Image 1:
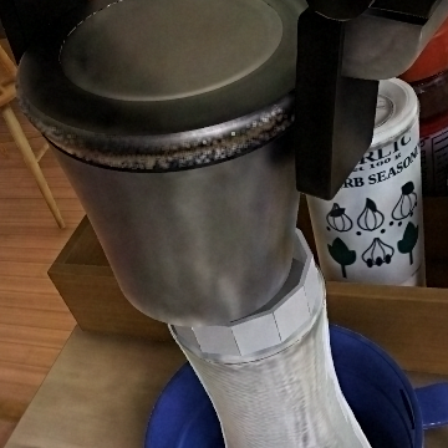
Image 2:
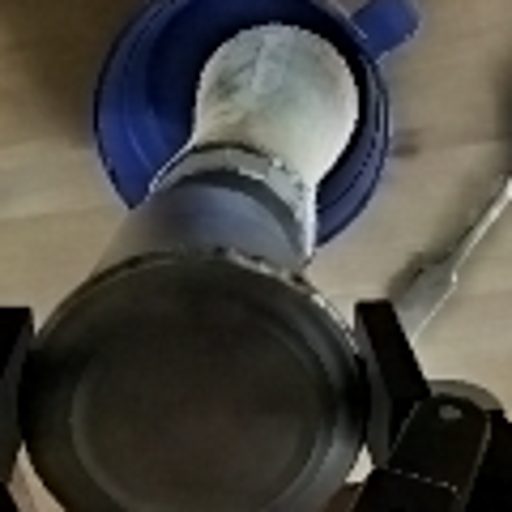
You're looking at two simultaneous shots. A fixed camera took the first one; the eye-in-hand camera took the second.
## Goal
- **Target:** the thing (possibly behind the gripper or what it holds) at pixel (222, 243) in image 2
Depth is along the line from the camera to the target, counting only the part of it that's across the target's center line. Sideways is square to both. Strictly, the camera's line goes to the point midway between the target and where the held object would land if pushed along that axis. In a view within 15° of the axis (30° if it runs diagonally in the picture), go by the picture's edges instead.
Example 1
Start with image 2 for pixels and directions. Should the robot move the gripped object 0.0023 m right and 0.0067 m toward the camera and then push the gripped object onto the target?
No. Swing the gripped object's rear end 9 degrees left and 5 degrees away from the camera, pivoting on its leading end. Then make that move, and guide it straight on.
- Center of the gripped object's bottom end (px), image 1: (203, 257)
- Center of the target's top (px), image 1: (233, 266)
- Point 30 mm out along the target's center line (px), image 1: (205, 181)
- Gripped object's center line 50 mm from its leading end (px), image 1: (178, 96)
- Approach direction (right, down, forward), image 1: [0.28, 0.68, 0.67]
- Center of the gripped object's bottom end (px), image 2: (199, 275)
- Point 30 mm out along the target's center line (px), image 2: (200, 299)
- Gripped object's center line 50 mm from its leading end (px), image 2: (196, 382)
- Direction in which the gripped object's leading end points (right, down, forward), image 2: [-0.05, -0.30, 0.95]
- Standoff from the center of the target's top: 0.0076 m
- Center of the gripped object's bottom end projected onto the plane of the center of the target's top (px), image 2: (205, 262)
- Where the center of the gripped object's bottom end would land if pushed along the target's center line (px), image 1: (210, 276)
